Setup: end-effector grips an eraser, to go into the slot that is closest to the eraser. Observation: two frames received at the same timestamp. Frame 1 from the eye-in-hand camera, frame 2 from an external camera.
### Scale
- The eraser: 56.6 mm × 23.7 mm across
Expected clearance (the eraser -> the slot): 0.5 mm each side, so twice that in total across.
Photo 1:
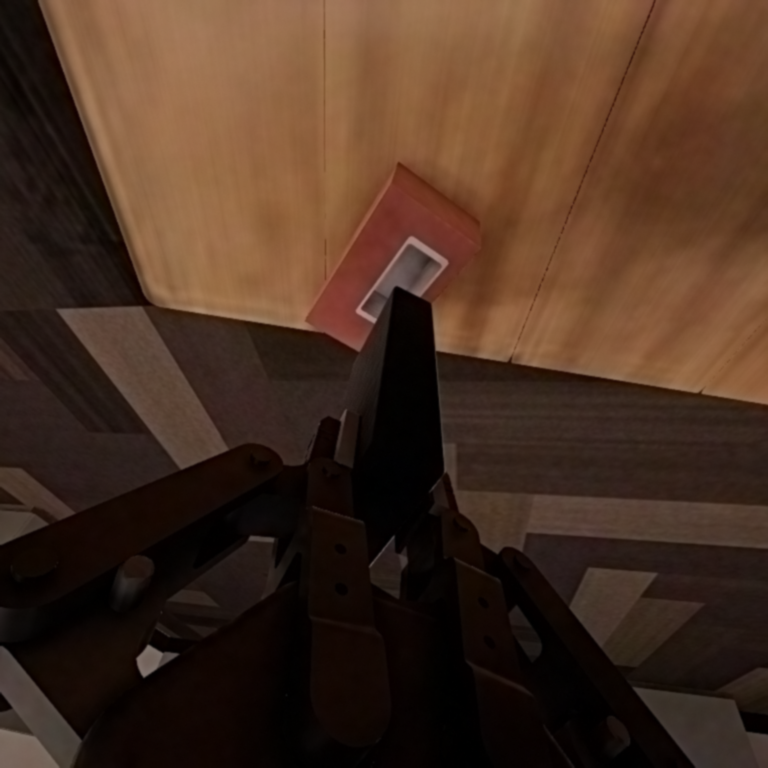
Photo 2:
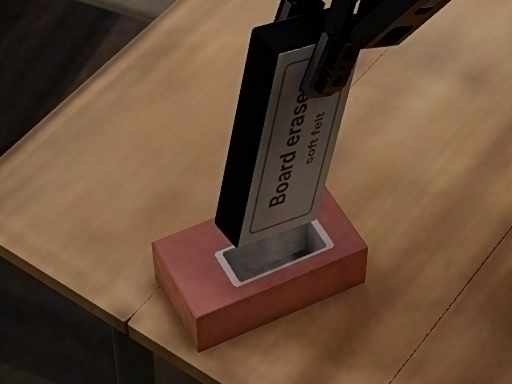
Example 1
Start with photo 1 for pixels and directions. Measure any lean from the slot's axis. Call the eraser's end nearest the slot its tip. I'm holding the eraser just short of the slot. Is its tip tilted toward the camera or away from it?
Away from the camera.

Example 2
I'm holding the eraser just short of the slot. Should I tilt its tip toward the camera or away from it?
Toward the camera.

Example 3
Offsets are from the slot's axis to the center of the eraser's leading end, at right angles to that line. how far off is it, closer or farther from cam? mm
farther, 9.2 mm

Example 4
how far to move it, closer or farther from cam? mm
closer, 9.2 mm

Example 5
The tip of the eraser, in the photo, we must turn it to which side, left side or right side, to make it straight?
right

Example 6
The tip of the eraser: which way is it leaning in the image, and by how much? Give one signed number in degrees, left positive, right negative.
2°

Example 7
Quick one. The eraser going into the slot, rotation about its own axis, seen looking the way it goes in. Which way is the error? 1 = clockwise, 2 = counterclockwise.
2

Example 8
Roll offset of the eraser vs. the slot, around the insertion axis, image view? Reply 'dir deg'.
ccw 7
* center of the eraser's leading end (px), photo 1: (391, 334)
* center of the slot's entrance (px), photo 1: (399, 288)
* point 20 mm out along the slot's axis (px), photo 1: (395, 306)
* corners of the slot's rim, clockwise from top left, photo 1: (409, 242), (443, 265), (390, 327), (360, 309)
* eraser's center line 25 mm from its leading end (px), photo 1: (388, 354)
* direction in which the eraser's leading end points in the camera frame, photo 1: [0.07, -0.52, 0.85]
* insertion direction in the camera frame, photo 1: [0.14, -0.69, 0.71]
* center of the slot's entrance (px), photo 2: (274, 249)
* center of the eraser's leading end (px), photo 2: (265, 222)
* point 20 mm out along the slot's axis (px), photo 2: (274, 228)
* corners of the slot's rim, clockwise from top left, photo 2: (221, 252), (307, 217), (327, 246), (240, 282)
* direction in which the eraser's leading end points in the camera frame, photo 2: [-0.16, 0.74, 0.65]
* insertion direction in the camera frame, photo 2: [0.01, 0.64, 0.77]
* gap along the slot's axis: 35.6 mm
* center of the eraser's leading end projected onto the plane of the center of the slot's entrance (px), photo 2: (265, 260)
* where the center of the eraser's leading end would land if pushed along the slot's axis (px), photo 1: (398, 301)

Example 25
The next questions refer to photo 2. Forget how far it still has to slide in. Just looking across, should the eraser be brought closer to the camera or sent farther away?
farther away

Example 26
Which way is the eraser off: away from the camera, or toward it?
toward

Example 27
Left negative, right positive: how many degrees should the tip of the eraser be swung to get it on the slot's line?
10°
